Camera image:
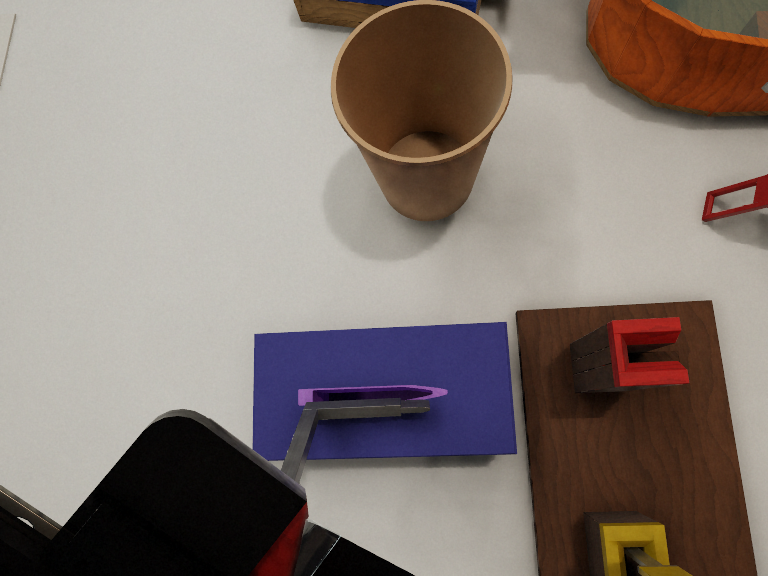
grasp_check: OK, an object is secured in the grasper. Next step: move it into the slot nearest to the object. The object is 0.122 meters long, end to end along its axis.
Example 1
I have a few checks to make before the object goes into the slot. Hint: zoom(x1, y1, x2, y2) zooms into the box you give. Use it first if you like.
zoom(210, 226, 560, 576)
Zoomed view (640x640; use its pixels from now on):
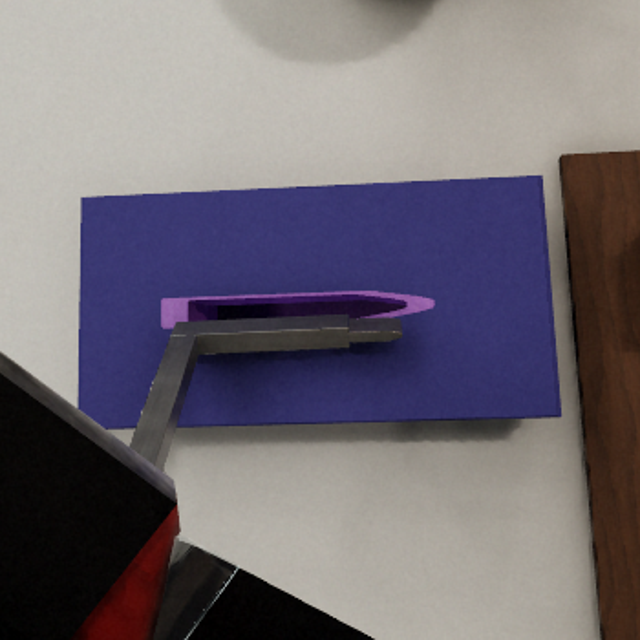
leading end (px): [288, 326]
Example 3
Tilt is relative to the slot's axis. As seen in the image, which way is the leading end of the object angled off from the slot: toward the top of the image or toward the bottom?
top
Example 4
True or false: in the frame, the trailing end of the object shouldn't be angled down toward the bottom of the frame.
True
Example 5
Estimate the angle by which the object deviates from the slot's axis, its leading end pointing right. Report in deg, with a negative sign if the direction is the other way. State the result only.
-3
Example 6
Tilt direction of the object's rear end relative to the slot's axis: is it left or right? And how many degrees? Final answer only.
3° right
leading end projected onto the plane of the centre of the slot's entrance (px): [292, 327]
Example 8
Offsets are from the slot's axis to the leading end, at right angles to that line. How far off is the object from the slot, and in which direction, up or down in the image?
4 mm down
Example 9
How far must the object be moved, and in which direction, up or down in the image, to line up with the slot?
4 mm up
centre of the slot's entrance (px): [296, 308]
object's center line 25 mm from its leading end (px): [280, 381]
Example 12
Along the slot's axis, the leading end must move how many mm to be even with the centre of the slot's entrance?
Can't tell exactly when looking along the axis: probably 3 to 29 mm. A look from the side would settle it.
